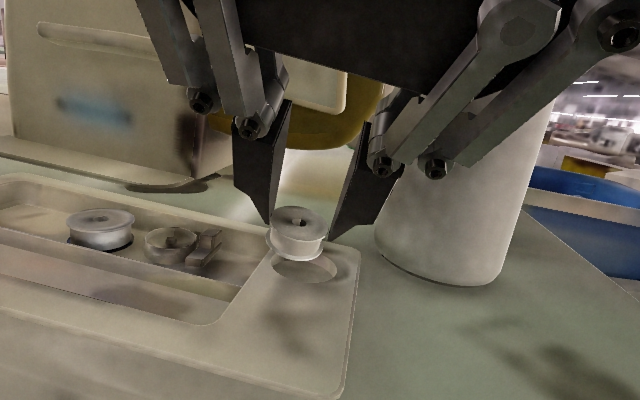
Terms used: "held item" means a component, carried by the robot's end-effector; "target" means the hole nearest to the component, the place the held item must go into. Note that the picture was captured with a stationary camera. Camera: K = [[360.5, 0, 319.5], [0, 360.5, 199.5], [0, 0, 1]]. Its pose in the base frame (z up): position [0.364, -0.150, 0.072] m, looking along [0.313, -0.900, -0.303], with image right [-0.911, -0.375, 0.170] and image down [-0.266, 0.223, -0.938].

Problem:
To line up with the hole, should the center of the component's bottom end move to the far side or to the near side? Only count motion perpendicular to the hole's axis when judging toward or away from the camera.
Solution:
Near side
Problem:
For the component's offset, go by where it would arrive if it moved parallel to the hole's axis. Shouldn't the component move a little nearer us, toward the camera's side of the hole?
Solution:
Yes
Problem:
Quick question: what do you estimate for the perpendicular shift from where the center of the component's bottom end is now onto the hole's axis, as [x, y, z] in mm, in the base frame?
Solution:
[-9.6, 9.3, 0.0]
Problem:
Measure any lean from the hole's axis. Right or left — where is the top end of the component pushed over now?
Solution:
It is pushed over to the right.
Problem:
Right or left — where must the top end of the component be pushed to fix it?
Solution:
It must be pushed to the left.
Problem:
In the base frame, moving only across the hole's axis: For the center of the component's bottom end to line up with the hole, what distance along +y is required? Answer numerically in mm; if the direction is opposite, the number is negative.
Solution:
+9.3
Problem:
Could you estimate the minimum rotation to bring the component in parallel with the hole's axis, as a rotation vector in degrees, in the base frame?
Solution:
[9, 8, 0]
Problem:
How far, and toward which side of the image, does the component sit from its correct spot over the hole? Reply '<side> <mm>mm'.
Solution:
left 5.6mm
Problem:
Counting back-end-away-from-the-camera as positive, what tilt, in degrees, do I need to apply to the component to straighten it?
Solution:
12 degrees
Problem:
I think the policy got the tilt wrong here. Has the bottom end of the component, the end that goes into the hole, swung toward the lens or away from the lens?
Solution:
away
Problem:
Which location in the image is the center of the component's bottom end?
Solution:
(294, 241)
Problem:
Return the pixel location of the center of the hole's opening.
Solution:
(303, 264)
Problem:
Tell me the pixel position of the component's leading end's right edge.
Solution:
(322, 248)
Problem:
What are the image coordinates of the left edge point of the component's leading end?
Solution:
(265, 235)
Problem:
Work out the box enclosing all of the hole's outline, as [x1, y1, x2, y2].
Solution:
[270, 249, 337, 282]
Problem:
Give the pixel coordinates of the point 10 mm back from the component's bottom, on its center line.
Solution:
(299, 223)
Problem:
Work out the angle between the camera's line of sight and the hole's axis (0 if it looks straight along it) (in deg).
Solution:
62 degrees
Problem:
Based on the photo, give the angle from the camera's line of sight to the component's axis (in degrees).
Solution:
54 degrees
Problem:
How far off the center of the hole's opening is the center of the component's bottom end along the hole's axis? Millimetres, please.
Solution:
3.8 mm
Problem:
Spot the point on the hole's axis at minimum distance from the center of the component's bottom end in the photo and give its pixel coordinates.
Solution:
(305, 256)
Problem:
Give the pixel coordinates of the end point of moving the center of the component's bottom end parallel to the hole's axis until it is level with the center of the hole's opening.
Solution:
(293, 249)
